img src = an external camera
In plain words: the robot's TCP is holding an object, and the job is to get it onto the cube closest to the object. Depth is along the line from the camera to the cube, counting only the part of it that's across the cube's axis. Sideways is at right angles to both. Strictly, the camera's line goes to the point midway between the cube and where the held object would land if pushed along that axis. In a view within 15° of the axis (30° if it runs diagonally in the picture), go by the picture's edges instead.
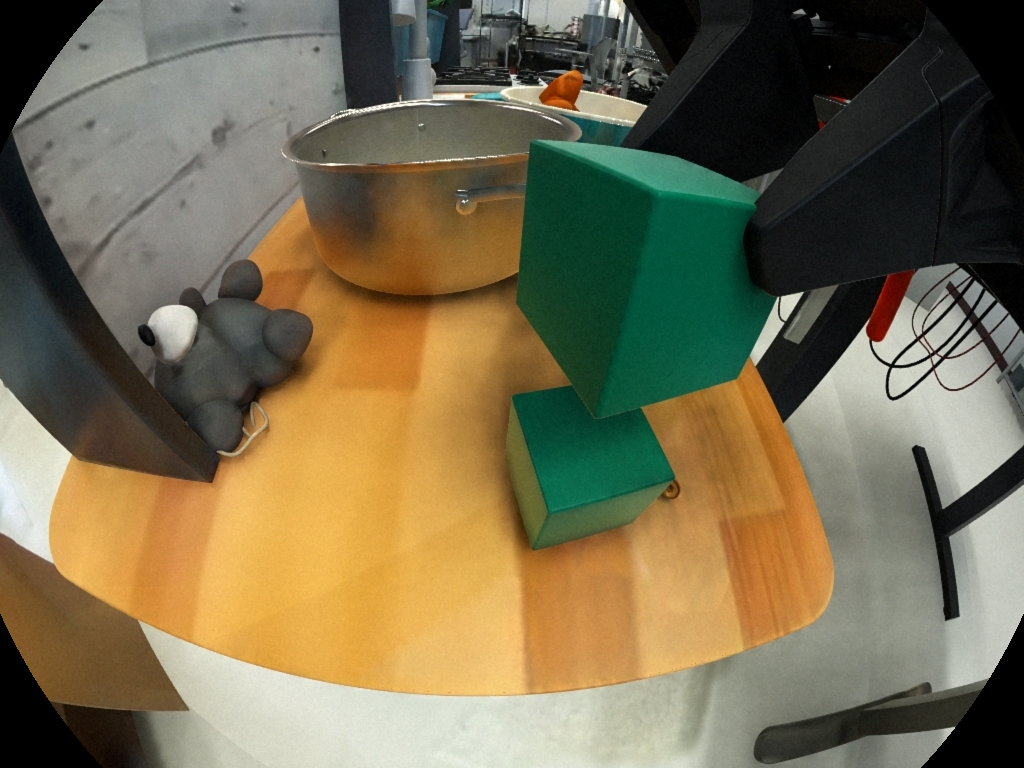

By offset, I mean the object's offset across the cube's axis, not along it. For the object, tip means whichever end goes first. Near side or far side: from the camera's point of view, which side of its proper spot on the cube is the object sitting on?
Far side
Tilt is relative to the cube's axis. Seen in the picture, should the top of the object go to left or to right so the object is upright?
right
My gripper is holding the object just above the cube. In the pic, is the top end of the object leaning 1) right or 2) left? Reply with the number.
2
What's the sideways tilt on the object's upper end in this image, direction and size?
Left, 4°
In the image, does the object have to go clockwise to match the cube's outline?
Yes.
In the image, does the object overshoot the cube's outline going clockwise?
No.
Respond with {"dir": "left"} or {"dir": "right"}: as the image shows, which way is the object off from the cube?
{"dir": "left"}
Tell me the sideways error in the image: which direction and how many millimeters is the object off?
Left, 1.3 mm
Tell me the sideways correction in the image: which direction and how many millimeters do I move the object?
Right, 1.3 mm
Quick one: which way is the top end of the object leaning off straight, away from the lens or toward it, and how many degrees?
Away from the lens, 7°
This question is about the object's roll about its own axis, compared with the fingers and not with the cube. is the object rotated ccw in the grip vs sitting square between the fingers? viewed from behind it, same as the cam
yes
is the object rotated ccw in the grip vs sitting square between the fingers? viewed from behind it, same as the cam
yes
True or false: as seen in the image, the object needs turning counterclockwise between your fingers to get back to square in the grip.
False
